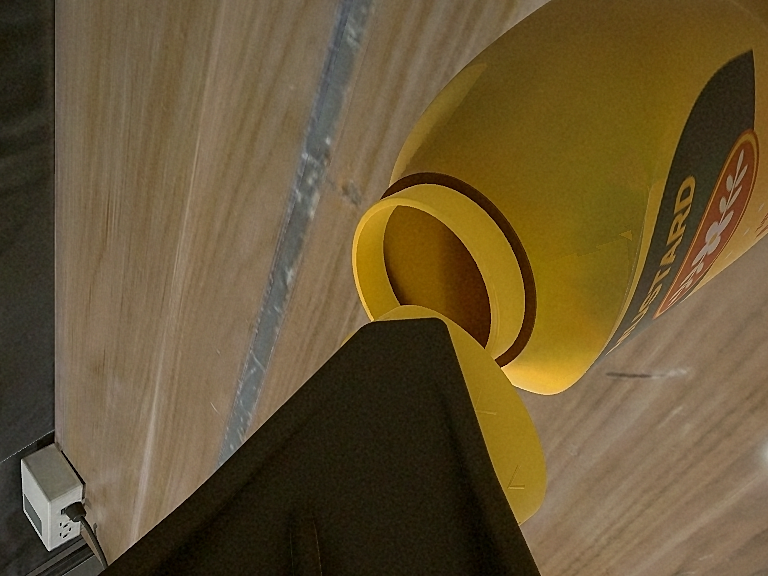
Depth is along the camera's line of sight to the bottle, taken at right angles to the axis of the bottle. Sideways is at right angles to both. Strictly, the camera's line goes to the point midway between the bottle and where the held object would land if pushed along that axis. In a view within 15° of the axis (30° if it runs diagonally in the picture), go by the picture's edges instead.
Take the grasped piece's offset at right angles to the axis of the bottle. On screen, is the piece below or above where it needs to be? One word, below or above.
below
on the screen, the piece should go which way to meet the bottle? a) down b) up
b
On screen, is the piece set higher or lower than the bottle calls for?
lower
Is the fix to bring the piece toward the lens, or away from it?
Away from the lens, 4.6 mm.
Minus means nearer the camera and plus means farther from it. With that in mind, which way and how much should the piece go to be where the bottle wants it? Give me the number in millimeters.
+4.6 mm
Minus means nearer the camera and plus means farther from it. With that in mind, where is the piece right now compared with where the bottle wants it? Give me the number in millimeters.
-4.6 mm
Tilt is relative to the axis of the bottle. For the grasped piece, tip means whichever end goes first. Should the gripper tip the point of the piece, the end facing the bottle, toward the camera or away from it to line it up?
Away from it
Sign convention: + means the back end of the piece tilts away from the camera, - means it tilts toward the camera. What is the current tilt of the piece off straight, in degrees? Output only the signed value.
+10
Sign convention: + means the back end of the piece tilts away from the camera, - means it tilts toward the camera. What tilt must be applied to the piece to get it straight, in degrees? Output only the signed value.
-10
